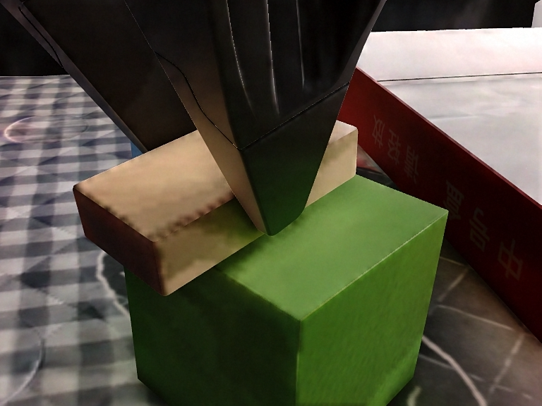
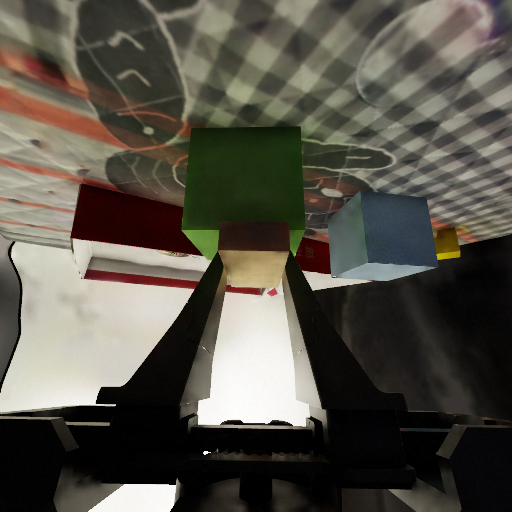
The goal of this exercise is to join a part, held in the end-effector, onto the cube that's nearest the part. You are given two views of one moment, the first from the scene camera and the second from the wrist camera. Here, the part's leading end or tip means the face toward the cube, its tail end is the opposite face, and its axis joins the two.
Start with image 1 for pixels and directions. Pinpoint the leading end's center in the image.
(229, 204)
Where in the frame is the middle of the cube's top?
(284, 207)
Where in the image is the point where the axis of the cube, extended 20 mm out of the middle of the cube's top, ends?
(288, 134)
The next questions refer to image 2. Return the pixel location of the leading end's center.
(254, 248)
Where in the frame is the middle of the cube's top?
(247, 248)
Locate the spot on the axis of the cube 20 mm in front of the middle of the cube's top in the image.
(246, 281)
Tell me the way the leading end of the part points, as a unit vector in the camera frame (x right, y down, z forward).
[0.02, -0.93, 0.36]
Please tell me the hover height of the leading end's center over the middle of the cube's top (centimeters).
0.44 cm
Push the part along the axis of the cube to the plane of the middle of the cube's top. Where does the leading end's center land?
(255, 240)
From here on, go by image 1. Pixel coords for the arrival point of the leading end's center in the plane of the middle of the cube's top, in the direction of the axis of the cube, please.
(229, 220)
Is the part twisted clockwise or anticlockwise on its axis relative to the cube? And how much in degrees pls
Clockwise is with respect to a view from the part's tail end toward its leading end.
Clockwise, 2°
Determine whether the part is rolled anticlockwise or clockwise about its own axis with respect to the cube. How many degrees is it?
Clockwise, 2°
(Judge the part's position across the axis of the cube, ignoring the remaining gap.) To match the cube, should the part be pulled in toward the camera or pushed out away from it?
Pushed out
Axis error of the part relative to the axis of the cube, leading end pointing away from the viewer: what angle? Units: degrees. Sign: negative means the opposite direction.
4
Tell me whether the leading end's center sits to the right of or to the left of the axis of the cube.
Left
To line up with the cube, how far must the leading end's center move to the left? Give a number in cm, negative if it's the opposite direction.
-1.36
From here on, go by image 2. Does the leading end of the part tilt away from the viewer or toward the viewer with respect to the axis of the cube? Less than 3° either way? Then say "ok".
Away
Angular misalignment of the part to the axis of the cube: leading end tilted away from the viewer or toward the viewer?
Away
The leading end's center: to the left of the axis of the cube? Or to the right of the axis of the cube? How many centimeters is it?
Right, 0.44 cm
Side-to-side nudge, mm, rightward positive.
-4.4 mm
